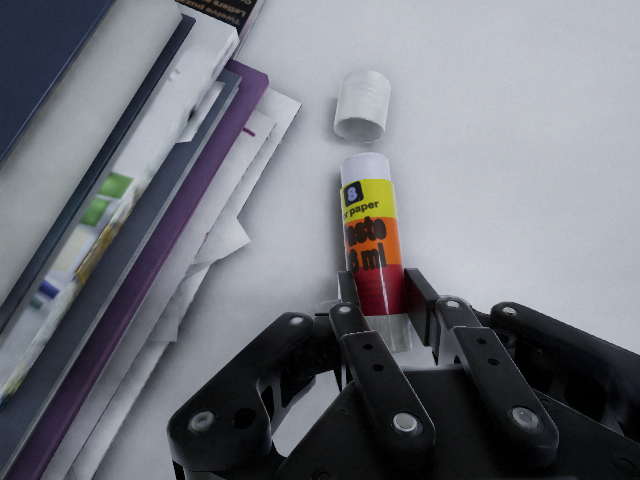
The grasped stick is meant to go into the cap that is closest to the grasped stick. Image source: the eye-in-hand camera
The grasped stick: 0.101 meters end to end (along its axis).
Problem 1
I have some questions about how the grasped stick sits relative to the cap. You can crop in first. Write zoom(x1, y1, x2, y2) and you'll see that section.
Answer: zoom(240, 10, 560, 330)
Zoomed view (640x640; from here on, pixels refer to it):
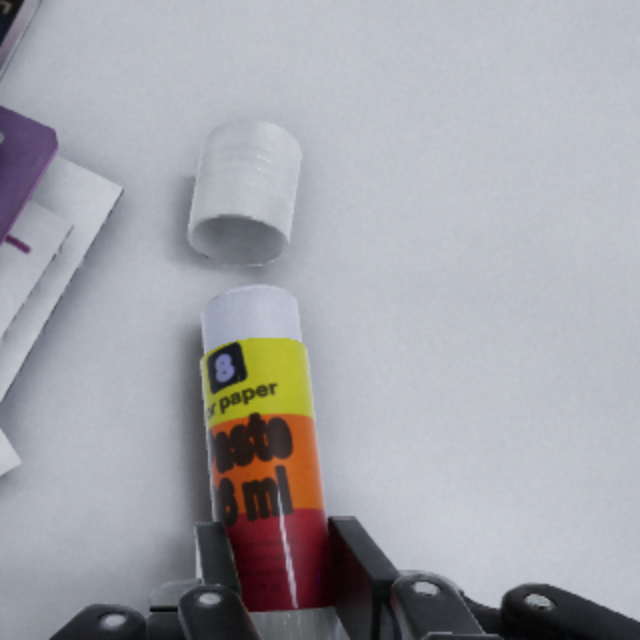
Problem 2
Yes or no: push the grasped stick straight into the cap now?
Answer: No. Tilt the grasped stick's rear end 13° left, pivoting on its leading end. Shift the grasped stick 5.6 mm left. Then push it straight in.
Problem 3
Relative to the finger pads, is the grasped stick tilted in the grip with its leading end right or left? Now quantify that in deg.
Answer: 1° left
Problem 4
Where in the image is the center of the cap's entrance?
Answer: (237, 242)
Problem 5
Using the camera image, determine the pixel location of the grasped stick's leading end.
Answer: (248, 303)
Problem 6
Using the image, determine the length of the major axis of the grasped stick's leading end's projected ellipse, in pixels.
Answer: 88
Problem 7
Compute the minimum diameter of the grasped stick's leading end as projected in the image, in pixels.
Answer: 37
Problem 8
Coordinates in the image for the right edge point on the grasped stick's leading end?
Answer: (291, 299)
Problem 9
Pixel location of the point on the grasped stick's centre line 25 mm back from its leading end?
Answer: (256, 388)
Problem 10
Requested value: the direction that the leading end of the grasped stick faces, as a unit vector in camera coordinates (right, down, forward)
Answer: [-0.06, -0.98, 0.20]
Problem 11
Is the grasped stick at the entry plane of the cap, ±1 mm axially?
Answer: no
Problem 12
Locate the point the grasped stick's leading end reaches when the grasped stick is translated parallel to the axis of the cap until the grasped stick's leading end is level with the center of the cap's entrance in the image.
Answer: (256, 244)
